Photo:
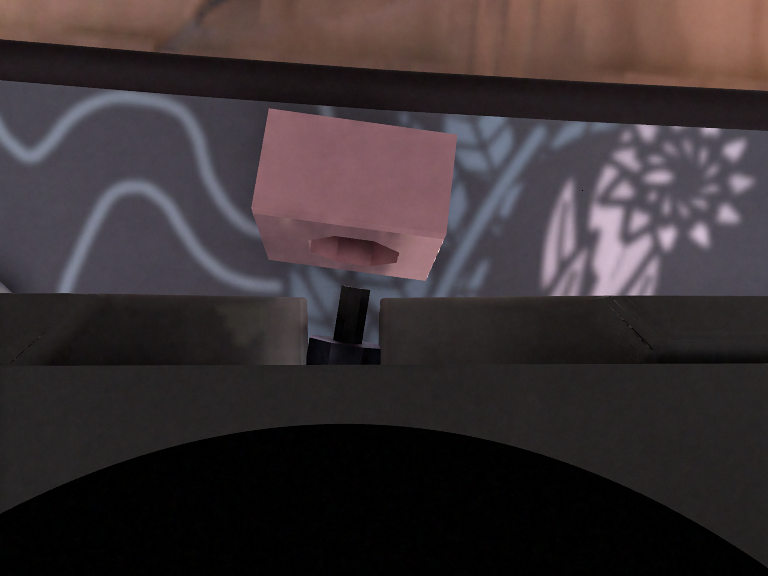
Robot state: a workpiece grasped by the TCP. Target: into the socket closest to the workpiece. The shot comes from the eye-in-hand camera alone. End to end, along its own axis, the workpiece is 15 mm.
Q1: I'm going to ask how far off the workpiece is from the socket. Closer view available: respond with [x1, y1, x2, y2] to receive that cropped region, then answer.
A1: [260, 200, 460, 400]
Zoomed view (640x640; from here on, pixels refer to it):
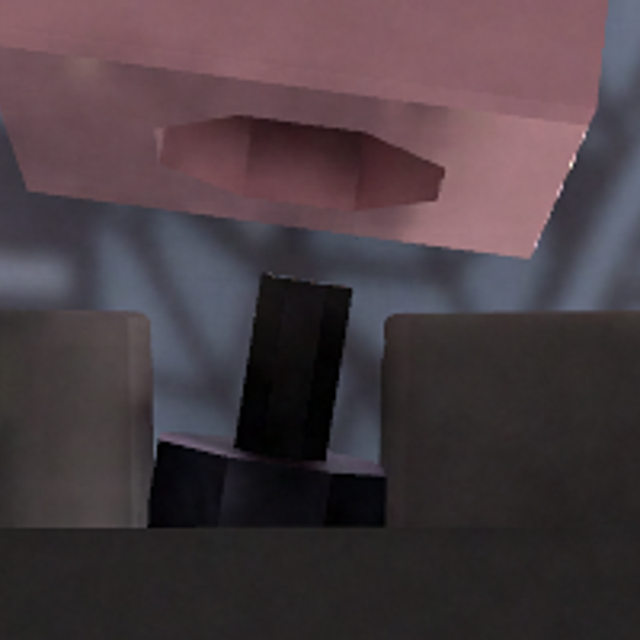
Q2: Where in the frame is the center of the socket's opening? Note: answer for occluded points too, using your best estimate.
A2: [299, 165]
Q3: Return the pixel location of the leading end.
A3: [307, 280]
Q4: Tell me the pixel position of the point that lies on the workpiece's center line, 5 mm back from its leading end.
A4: [287, 404]
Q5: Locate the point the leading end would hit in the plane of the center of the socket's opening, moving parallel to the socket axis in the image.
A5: [316, 209]
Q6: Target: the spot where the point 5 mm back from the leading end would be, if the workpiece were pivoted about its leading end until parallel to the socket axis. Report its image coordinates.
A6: [290, 402]
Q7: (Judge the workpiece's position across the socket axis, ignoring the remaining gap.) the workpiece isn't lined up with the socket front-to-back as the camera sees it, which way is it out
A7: back, away from the camera
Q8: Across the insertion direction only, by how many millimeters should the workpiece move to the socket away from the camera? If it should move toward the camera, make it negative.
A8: -5.9 mm
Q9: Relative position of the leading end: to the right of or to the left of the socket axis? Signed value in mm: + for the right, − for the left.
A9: 0.9
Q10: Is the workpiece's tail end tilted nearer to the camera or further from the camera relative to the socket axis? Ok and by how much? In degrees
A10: 14° further
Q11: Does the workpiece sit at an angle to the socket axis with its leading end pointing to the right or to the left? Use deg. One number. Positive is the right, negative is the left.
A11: 1
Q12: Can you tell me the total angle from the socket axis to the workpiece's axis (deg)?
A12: 14
